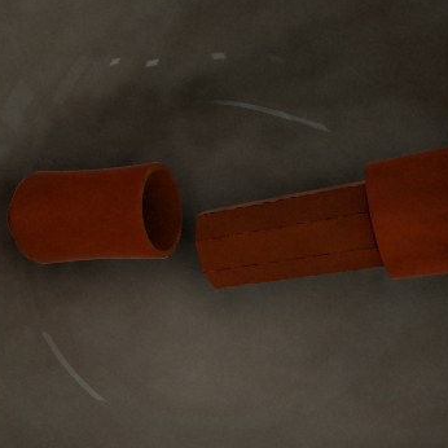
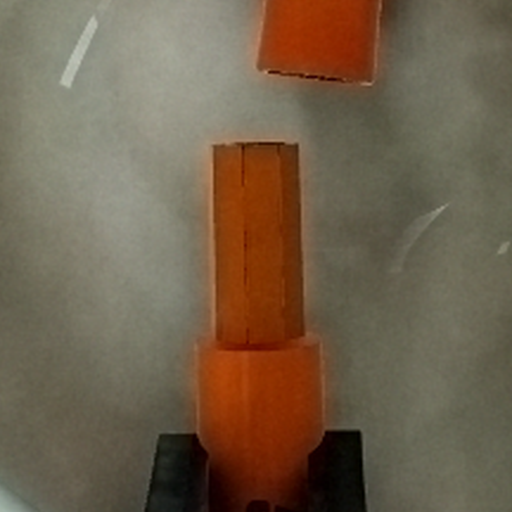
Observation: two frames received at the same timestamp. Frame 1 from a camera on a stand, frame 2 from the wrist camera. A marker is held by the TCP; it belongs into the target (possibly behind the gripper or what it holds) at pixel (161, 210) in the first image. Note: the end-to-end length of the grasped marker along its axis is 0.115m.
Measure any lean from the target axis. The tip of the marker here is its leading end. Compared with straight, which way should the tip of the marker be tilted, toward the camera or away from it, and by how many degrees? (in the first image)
Away from the camera, 4°
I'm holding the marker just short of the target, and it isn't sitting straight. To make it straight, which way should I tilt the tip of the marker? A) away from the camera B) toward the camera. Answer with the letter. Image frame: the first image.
A
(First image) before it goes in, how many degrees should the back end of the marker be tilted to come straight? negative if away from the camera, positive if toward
+4°
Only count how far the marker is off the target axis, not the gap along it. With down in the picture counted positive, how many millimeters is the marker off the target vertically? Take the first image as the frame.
7.1 mm
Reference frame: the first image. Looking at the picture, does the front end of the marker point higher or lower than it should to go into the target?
lower
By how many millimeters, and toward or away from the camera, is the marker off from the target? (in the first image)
3.4 mm toward the camera.
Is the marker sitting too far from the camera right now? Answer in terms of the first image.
No
